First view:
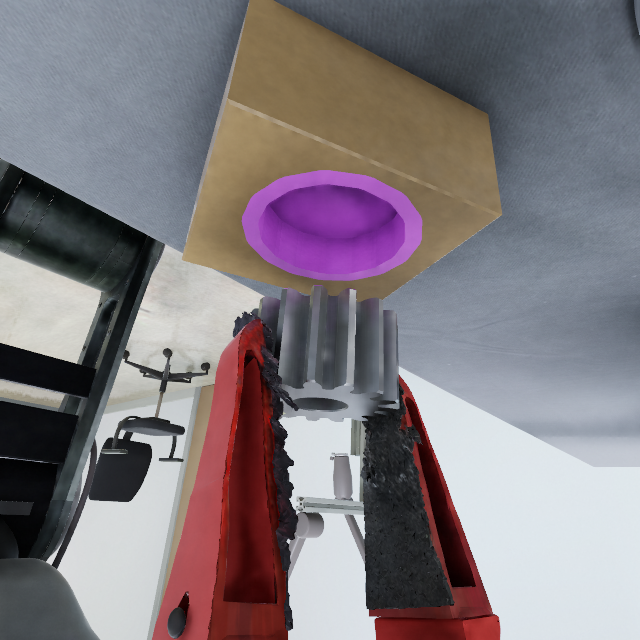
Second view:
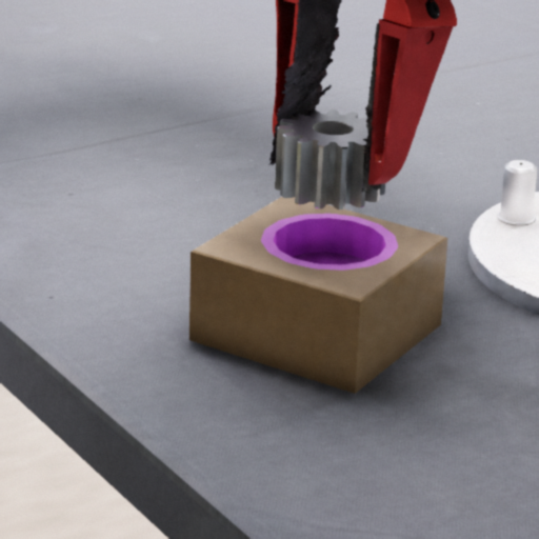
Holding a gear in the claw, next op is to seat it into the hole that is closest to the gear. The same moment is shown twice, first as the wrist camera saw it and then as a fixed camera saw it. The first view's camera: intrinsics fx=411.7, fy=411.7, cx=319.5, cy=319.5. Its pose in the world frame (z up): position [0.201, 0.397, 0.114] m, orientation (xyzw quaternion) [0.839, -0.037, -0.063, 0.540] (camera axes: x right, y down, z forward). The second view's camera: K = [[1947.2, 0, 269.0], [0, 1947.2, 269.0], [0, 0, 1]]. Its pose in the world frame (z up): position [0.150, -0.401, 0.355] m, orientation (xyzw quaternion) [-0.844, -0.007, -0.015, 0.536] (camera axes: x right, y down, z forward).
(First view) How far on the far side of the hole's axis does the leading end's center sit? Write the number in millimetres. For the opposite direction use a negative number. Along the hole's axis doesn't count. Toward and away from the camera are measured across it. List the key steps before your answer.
The first view: leading end at x=324, y=320, hole at x=331, y=236
The second view: leading end at x=329, y=189, hole at x=329, y=240
Let g be the gap along the axis, d the offset away from the first view's camera, and s the offset to the right in the first view
s ≈ -0.3 mm
In the first view it looks 24.4 mm out along the axis: 0.81 g + 0.58 d = 24.4
In the second view it looks 19.8 mm out along the axis: 0.91 g - 0.41 d - 0.04 s = 19.8
Solving: g = 25.0 mm, d = 7.2 mm
Answer: +7.2
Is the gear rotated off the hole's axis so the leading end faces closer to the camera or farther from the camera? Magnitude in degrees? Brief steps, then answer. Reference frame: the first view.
If it were straight, the gear would be seen about 66° from end-on
It's seen about 65° from end-on
Its back end leans 66 - 65 = 1° closer to the camera, so its leading end points farther from the camera
Answer: 1° farther
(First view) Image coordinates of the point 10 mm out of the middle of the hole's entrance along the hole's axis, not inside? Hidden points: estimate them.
x=329, y=264
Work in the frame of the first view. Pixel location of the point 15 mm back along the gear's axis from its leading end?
x=321, y=369
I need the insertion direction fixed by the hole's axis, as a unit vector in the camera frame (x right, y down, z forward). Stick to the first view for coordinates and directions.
[0.07, -0.91, 0.41]
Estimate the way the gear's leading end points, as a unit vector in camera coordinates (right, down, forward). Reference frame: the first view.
[0.06, -0.90, 0.43]
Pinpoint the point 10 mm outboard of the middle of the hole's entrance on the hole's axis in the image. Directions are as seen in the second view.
x=330, y=217
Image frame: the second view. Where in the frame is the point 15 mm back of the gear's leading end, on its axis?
x=331, y=152
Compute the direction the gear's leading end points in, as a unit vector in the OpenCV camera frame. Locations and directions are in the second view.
[-0.04, 0.91, 0.41]
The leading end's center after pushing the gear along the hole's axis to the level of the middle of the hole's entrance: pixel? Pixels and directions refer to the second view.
x=326, y=248
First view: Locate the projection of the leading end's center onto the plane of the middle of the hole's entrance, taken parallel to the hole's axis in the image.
x=329, y=249
